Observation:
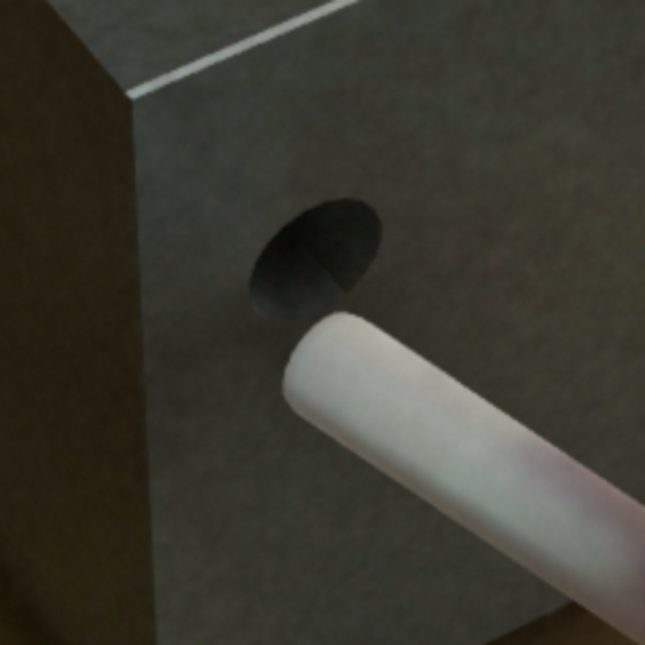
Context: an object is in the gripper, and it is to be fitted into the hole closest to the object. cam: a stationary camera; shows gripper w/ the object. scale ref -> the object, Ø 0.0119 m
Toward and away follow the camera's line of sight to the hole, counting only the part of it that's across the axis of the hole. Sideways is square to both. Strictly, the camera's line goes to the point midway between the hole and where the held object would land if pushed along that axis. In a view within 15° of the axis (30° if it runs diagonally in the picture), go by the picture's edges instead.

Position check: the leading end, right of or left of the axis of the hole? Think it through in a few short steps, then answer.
Leading end at (314, 355), hole at (315, 260)
Gap along the axis ≈ 10.4 mm
Pushed straight in, it lands at (262, 293)
Its miss has a component of 62.0 px left
Scale that way ≈ 9.61 px/mm
Offset = 62.0 / 9.61 = 6.5 mm
Answer: Left
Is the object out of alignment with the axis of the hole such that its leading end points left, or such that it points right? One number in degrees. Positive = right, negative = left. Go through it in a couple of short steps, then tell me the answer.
Leading end at (314, 355)
30 mm back along its center line: (531, 501)
If it were straight, that would be at (474, 544)
The difference has a component of 71.0 px right
At about 10.05 px/mm, that's 71.0 / 10.05 = 7.1 mm
Its tail end leans asin(7.1 / 30) = 14° that way, so its leading end points left
Answer: -14
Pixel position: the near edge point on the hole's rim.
(285, 224)
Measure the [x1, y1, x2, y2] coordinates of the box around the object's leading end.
[275, 307, 353, 403]
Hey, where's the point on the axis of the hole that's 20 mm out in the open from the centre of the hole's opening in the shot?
(419, 380)
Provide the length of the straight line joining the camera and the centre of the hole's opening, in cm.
55.3 cm
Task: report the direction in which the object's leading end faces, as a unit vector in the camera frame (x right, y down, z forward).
[-0.70, -0.47, 0.54]
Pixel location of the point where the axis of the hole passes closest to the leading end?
(368, 322)
